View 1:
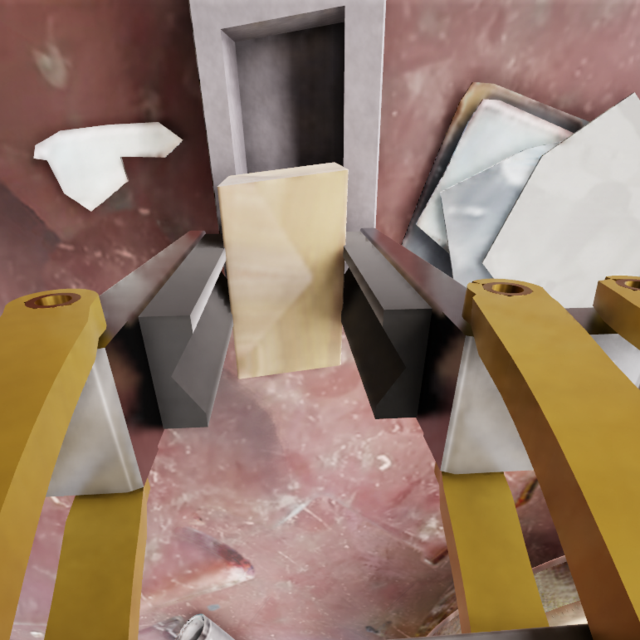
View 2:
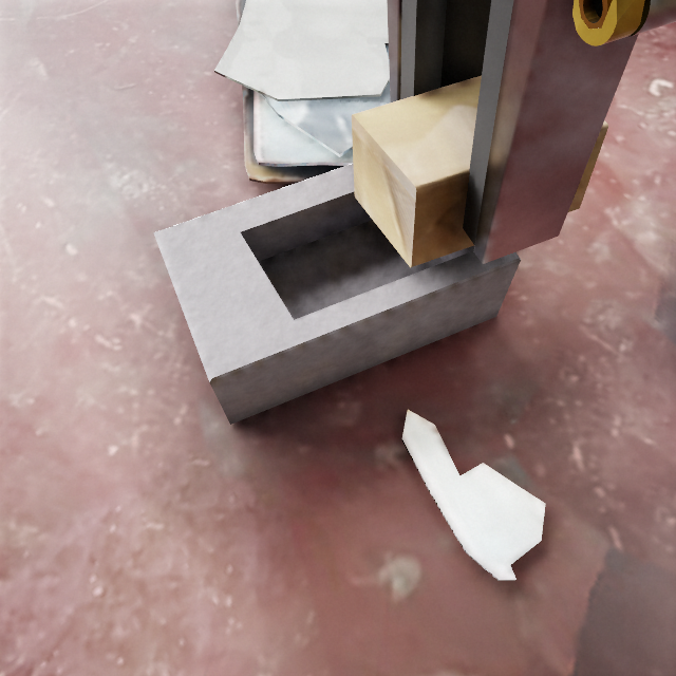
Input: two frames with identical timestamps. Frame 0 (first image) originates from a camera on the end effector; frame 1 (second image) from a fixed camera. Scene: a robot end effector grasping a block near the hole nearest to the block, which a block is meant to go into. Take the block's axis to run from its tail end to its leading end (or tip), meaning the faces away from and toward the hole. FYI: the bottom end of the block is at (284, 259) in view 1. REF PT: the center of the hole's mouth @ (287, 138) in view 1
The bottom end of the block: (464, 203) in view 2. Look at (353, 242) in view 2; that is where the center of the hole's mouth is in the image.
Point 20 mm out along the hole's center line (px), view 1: (278, 137)
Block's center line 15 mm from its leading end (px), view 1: (285, 272)
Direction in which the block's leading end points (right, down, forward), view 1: [-0.08, -0.53, 0.85]
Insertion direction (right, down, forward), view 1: [0.05, -0.52, 0.85]
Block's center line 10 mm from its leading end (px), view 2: (468, 176)
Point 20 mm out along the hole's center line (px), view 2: (354, 195)
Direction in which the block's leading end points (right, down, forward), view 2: [0.05, 0.55, 0.83]
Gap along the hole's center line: 2.7 mm
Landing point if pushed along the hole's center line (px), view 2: (463, 209)
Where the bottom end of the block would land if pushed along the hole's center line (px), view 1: (285, 257)
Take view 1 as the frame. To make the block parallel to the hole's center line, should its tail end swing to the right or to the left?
Left
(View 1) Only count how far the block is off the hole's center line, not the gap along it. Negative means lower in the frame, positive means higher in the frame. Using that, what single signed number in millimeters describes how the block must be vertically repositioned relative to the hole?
+32.5 mm
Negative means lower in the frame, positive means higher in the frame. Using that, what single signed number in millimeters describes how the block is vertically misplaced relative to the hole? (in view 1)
-32.5 mm
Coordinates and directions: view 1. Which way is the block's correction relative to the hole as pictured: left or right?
Right
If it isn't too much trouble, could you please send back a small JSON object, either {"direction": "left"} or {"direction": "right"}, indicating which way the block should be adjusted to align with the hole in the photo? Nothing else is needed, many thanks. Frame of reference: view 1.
{"direction": "right"}
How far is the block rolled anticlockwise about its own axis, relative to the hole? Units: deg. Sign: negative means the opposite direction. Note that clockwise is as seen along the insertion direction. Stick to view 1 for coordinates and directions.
-1
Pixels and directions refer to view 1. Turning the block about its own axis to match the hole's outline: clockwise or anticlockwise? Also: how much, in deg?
Anticlockwise, 1 degree
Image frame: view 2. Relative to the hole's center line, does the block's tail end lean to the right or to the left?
Left
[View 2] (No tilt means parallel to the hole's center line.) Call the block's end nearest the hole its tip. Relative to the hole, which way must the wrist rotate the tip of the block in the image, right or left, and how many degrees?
Left, 3 degrees
